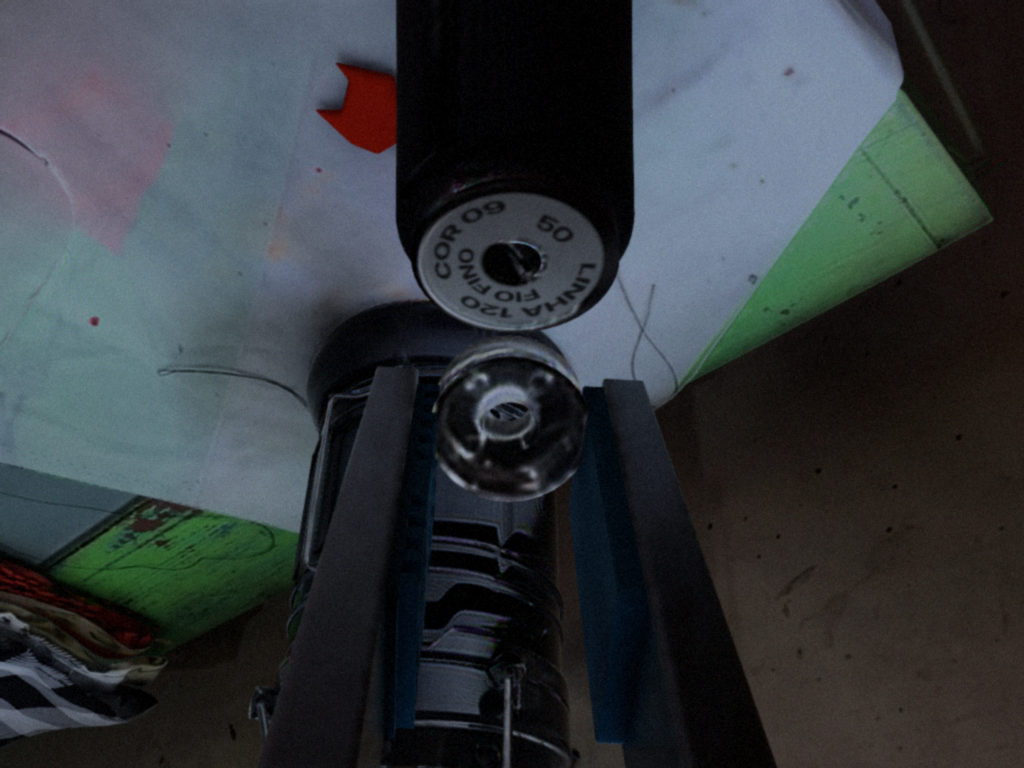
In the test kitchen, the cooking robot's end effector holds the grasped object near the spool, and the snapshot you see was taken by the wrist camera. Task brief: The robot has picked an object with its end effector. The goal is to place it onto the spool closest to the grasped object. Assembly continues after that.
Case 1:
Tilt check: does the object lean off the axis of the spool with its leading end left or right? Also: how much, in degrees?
2° left

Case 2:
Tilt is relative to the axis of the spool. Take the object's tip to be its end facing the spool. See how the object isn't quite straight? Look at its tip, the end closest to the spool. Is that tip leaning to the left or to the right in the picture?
Left

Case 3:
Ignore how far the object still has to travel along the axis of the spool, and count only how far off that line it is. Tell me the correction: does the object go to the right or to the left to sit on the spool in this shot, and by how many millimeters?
To the right, 1 millimeter

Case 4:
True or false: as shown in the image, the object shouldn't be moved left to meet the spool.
True

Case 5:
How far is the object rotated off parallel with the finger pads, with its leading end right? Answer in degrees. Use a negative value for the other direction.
-1

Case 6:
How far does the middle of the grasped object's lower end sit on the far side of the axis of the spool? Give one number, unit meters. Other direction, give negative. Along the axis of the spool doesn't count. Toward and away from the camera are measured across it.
0.008

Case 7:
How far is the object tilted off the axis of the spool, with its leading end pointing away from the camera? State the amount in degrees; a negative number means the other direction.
25
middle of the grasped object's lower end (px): x=508, y=401
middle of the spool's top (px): x=515, y=262
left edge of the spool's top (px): x=410, y=261
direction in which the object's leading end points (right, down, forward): [-0.03, -0.42, 0.91]

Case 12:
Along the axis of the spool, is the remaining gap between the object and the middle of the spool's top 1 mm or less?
no
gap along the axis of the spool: 0.021 m
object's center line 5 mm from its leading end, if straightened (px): x=508, y=428
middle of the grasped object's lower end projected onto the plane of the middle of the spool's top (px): x=509, y=298
